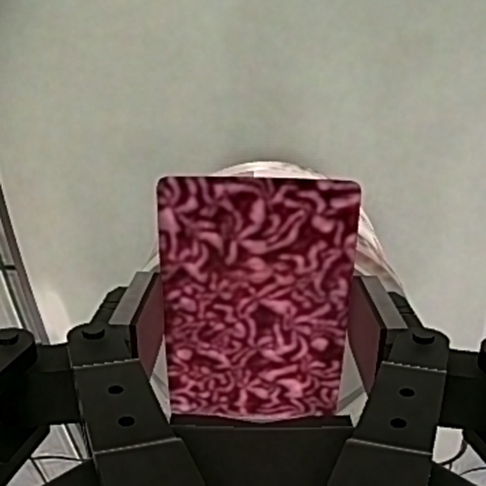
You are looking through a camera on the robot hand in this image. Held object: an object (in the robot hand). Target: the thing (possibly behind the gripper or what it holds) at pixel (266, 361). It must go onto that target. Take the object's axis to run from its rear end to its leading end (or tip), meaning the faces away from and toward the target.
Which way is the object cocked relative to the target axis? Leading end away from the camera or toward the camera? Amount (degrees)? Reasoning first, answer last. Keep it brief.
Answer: Leading end at (253, 312)
10 mm back along its center line: (254, 331)
If it were straight, that would be at (254, 333)
The difference has a component of 2.2 px toward the camera
At about 2.67 px/mm, that's 2.2 / 2.67 = 0.8 mm
Its rear end leans asin(0.8 / 10) = 5° that way, so its leading end points away from the camera
So: 5° away
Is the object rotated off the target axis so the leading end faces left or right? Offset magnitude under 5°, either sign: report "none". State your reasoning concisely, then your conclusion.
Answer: Leading end at (253, 312)
10 mm back along its center line: (254, 331)
If it were straight, that would be at (254, 333)
The difference has a component of 0.0 px left
At about 3.48 px/mm, that's 0.0 / 3.48 = 0.0 mm
Its rear end leans asin(0.0 / 10) = 0° that way
So: none
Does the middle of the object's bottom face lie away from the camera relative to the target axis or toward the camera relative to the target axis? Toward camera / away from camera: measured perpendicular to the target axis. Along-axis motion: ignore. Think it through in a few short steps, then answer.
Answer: Leading end at (253, 312), target at (266, 361)
Gap along the axis ≈ 4.4 mm
Pushed straight on, it lands at (253, 304)
Its miss has a component of 57.9 px toward the camera
Scale that way ≈ 2.37 px/mm
Offset = 57.9 / 2.37 = 24.4 mm
So: toward
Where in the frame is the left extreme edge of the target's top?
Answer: (116, 361)
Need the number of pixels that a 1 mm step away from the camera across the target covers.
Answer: 2.2
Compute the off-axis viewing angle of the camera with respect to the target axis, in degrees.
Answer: 42
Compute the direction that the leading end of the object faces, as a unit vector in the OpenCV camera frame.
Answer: [-0.04, -0.30, 0.95]
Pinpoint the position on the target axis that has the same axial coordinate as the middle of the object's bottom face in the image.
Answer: (267, 370)
